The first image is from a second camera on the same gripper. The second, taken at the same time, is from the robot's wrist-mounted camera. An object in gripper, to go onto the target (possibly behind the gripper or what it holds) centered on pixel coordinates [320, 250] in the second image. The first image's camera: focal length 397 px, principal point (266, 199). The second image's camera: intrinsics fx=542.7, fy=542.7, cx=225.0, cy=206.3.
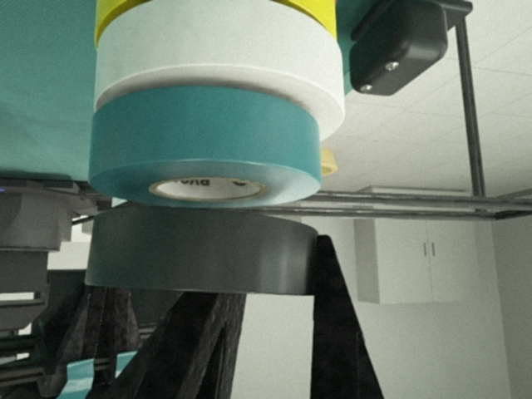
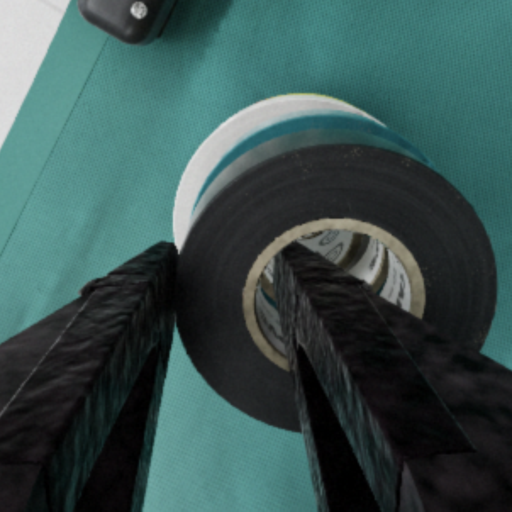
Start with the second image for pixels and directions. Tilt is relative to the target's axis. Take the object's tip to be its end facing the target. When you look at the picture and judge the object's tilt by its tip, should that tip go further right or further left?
The tip should go further right.

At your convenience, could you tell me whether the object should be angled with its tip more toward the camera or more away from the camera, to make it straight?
Away
